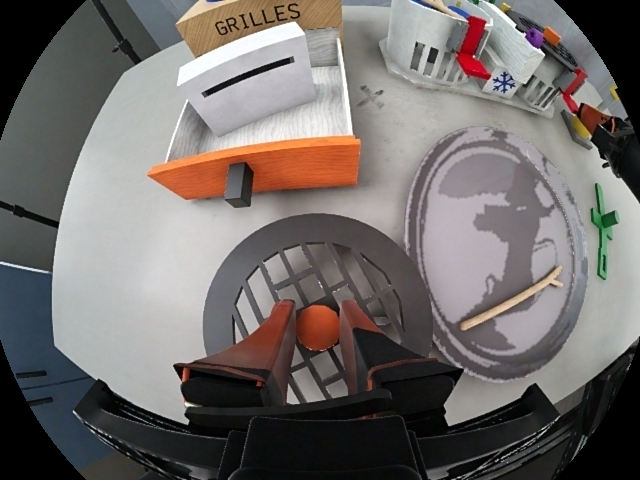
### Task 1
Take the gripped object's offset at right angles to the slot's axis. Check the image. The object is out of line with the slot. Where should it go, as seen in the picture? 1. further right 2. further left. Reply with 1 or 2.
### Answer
1
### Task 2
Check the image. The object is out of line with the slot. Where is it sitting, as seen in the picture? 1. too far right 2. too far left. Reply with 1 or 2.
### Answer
2
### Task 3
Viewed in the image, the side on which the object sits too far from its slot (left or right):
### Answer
Left
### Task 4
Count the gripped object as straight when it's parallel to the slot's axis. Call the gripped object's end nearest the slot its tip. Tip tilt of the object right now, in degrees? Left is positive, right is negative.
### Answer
+8.2°
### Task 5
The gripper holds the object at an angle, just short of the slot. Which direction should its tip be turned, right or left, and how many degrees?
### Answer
Right, 8.2 degrees
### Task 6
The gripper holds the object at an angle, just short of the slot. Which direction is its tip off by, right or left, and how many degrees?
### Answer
Left, 8.2 degrees
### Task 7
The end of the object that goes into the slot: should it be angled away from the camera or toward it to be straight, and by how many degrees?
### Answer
Toward the camera, 6.1°
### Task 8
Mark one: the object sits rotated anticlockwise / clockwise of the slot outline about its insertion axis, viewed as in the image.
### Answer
clockwise
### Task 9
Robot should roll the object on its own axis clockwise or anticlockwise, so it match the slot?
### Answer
anticlockwise
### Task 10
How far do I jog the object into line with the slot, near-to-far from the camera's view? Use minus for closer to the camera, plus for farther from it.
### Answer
-30 mm
